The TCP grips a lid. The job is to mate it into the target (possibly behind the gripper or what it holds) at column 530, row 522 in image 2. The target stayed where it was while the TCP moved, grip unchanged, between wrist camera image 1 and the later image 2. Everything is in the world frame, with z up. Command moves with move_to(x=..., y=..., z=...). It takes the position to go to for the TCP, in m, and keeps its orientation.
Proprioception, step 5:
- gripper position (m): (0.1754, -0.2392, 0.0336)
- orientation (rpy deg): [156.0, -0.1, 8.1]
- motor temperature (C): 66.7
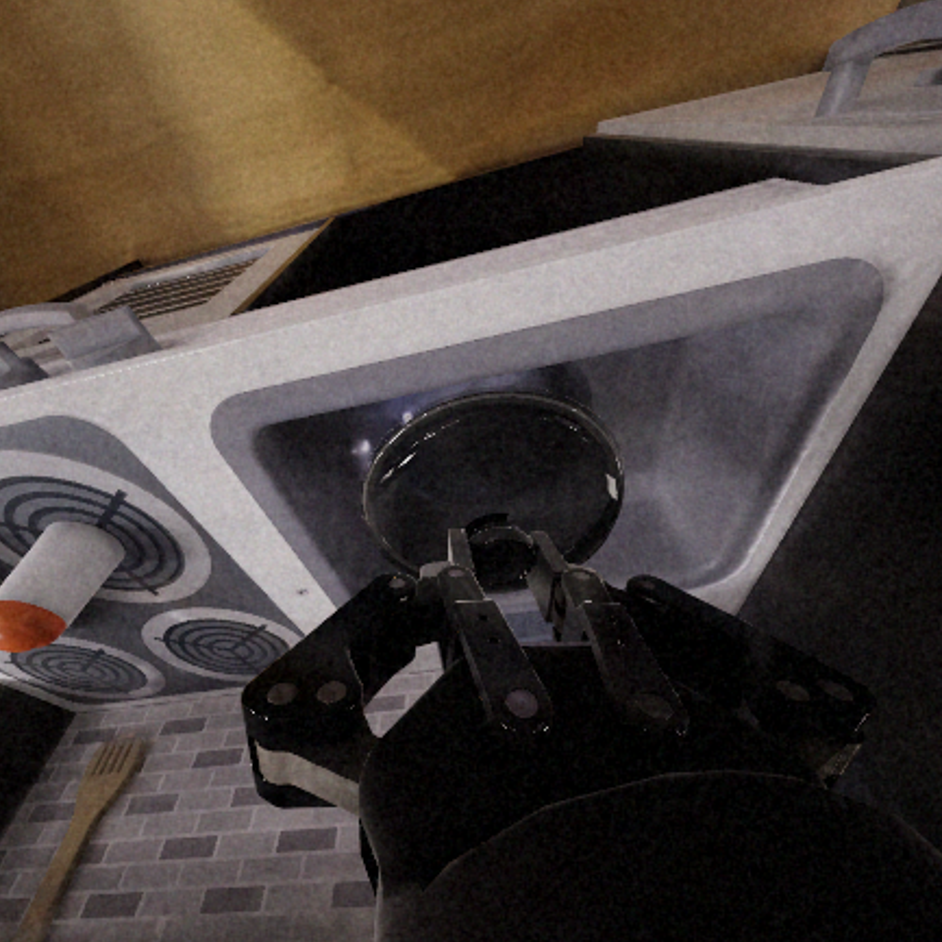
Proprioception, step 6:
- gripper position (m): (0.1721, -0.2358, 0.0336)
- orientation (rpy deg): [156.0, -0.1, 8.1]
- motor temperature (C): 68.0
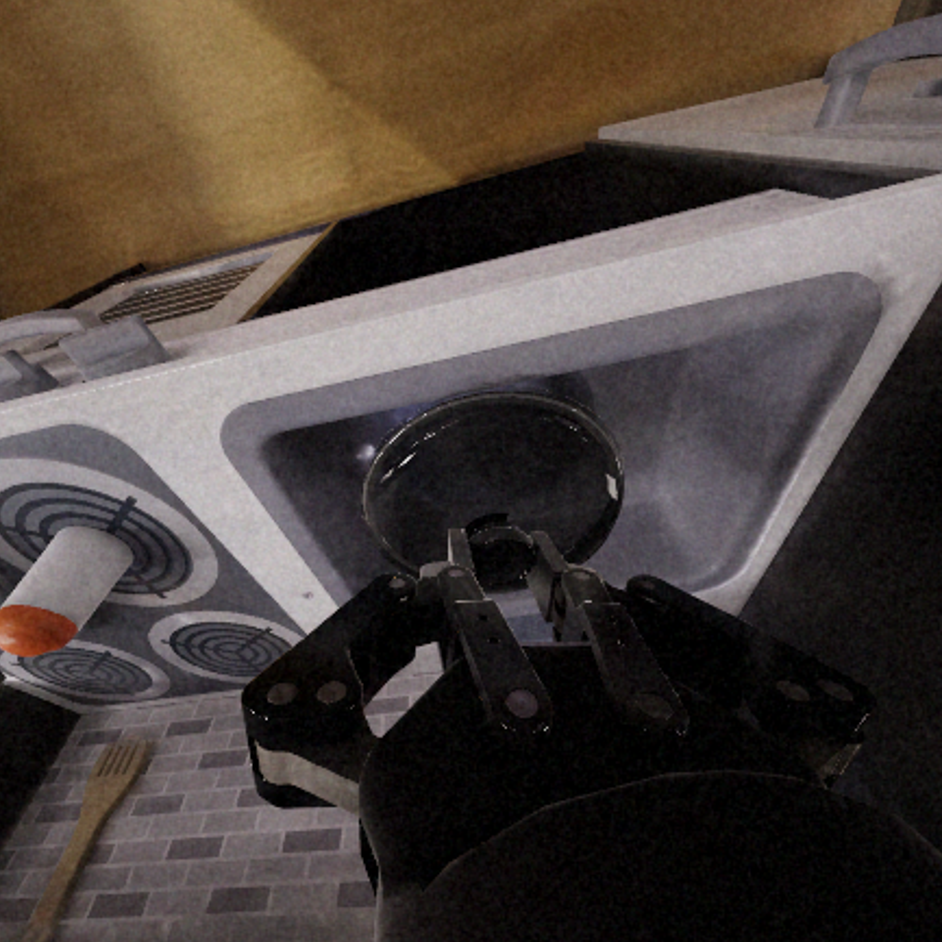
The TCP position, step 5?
(0.1754, -0.2392, 0.0336)
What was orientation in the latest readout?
[156.0, -0.1, 8.1]
